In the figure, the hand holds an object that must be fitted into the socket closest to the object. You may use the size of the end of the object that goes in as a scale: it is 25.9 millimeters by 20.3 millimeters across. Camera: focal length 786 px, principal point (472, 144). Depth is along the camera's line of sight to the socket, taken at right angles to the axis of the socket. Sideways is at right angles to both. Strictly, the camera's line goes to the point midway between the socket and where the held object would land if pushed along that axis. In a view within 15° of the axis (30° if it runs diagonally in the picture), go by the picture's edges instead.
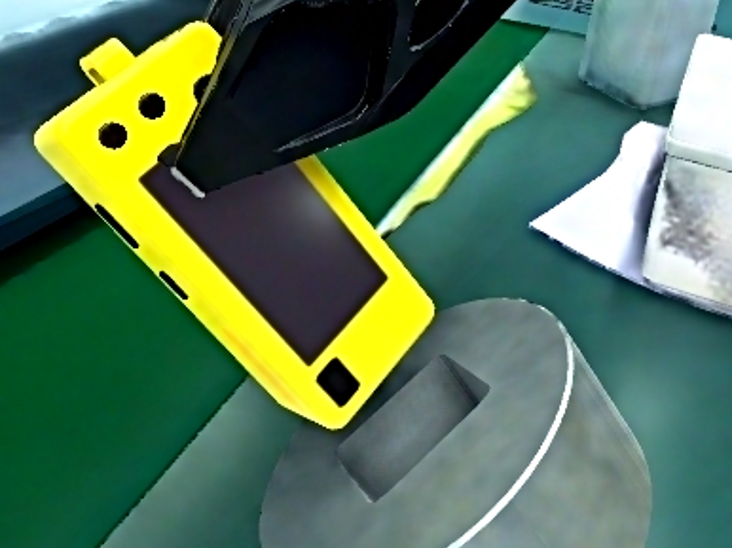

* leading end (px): (363, 362)
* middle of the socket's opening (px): (410, 422)
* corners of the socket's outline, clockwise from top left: (331, 452), (441, 351), (494, 389), (372, 507)
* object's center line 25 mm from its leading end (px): (270, 256)
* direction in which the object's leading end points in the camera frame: [0.54, 0.77, 0.34]
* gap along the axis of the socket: 15 mm
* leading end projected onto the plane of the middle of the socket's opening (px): (409, 422)
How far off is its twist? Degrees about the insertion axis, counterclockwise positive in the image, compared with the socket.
+12
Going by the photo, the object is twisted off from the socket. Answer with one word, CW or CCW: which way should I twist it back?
CW
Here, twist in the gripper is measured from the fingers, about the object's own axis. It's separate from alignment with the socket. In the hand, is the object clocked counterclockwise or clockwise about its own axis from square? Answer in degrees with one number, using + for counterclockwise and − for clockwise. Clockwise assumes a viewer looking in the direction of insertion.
+14
